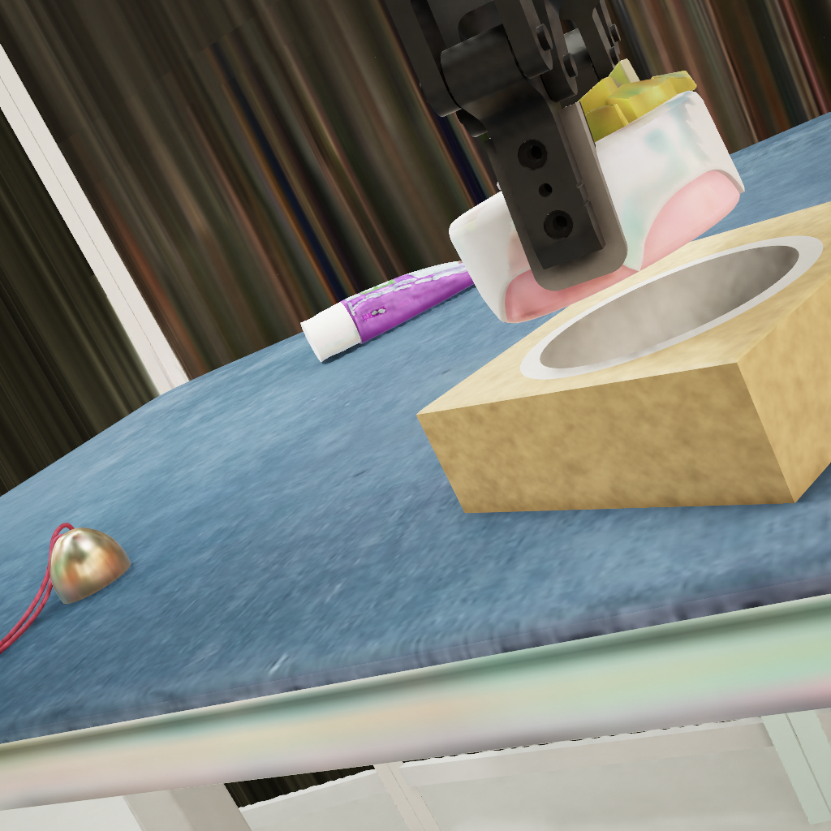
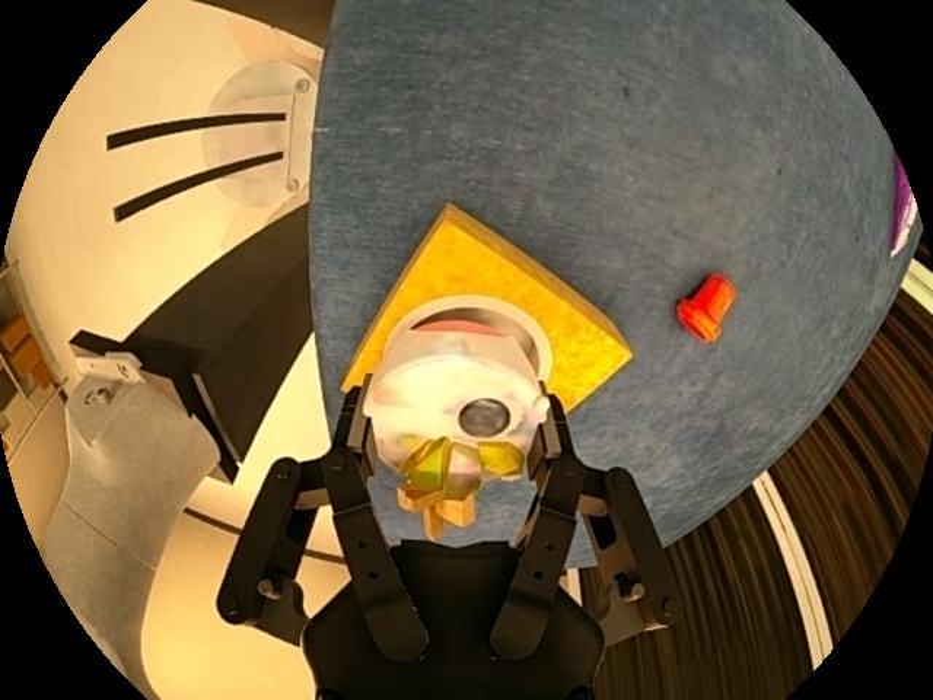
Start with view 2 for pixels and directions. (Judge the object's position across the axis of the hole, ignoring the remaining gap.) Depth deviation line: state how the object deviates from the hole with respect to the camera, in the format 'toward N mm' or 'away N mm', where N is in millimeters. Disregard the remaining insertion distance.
toward 5.5 mm
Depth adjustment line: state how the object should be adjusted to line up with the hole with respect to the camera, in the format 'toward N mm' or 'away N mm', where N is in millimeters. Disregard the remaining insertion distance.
away 5.5 mm
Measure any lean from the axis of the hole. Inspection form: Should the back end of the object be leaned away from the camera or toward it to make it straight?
The back end should be leaned 4° away from the camera.
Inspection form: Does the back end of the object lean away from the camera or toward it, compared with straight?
The back end leans 4° toward the camera.
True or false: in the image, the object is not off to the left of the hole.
False
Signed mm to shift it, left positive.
-6.0 mm
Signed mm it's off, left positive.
6.0 mm
